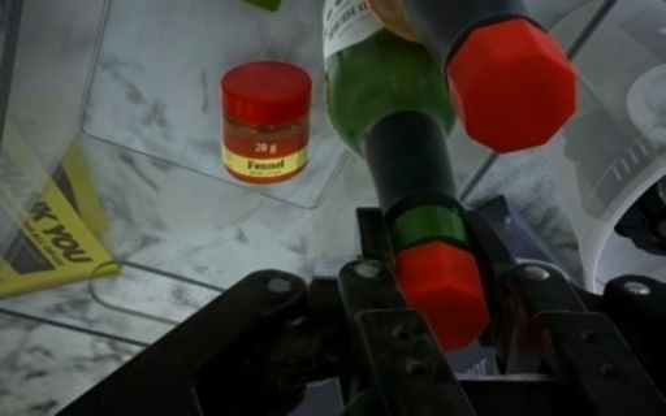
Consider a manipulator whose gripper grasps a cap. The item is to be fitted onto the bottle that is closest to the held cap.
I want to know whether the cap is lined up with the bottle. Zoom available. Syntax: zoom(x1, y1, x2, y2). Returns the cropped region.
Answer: zoom(320, 190, 510, 380)
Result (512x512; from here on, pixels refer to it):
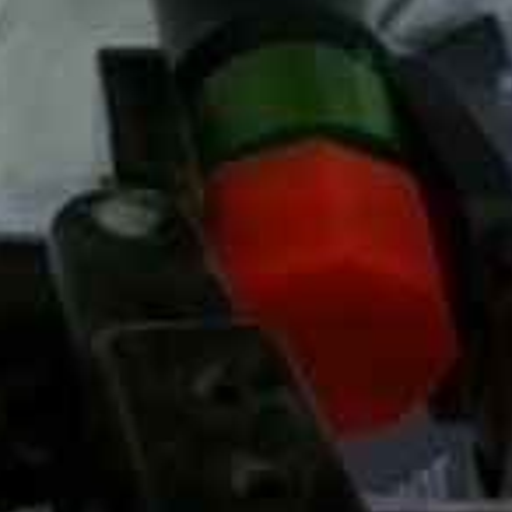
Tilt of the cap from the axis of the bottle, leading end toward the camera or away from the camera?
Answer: Away
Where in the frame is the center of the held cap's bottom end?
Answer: [297, 241]
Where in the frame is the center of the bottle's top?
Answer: [305, 202]
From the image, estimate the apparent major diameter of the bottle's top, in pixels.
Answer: 216 px
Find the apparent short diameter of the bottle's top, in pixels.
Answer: 149 px
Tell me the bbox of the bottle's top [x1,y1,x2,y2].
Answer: [198, 123, 412, 276]
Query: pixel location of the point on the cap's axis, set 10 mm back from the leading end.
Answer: [315, 320]
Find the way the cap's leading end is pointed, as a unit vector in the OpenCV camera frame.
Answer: [-0.02, -0.59, 0.81]
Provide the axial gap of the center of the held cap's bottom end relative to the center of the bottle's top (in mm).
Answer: 4.1 mm
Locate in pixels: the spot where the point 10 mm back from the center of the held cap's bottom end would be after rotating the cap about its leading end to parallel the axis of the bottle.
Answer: [317, 324]
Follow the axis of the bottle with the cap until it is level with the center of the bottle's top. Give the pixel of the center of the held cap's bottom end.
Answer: [290, 210]
